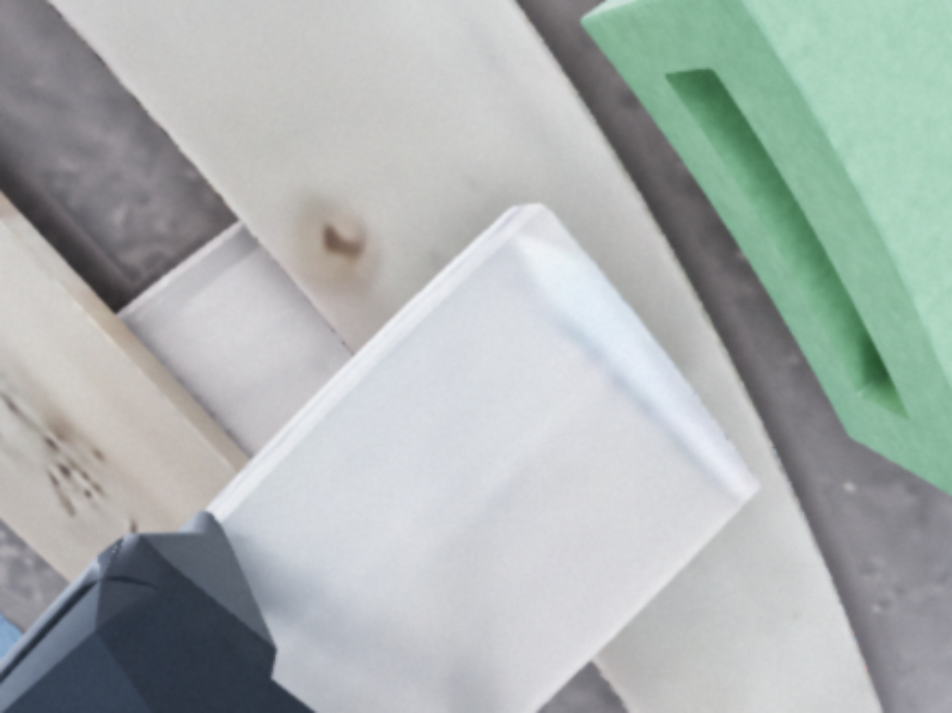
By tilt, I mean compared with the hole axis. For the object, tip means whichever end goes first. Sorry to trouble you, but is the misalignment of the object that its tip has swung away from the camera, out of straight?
Yes
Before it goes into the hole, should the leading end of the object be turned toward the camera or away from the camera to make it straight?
toward
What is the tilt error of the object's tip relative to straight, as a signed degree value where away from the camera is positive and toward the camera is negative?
+6.4°
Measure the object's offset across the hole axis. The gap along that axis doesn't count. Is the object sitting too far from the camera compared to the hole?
Yes
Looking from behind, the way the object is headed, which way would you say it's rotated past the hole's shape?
Counterclockwise.
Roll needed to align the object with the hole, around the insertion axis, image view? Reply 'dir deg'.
cw 1.5
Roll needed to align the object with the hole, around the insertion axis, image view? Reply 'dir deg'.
cw 1.5
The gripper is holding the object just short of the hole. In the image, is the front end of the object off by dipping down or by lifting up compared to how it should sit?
up
